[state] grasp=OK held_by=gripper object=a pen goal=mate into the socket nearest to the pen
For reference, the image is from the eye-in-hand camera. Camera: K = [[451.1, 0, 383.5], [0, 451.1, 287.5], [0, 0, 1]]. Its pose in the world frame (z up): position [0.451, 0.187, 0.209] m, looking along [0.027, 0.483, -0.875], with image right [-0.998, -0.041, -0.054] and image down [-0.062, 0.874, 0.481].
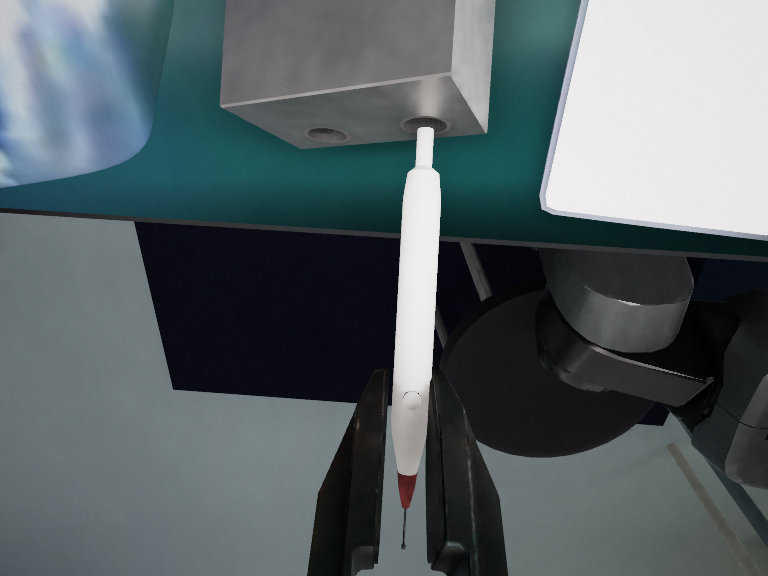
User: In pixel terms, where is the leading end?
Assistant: [425, 129]

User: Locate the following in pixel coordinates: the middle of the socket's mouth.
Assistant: [425, 125]

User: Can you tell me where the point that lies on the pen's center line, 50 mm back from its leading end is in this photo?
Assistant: [416, 287]

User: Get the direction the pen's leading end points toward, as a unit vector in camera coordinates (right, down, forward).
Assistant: [0.06, -1.00, 0.01]

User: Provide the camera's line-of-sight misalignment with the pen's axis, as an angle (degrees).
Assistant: 69.9°

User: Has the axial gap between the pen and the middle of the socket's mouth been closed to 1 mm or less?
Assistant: yes

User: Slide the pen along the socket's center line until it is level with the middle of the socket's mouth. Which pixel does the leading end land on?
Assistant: [425, 128]

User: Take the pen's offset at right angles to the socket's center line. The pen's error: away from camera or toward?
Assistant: Away from the camera.

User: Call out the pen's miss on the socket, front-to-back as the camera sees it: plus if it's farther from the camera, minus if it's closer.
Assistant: +2.1 mm

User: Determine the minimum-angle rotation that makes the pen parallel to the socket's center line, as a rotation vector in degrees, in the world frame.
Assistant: [-1, 0, 0]

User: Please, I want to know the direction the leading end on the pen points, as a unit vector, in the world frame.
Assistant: [0.01, -0.87, -0.49]

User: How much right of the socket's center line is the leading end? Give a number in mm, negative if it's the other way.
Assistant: +0.2

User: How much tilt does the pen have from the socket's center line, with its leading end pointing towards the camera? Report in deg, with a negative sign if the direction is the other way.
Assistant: -0.7

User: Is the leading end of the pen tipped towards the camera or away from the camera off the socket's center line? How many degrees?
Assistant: away, 0.7°
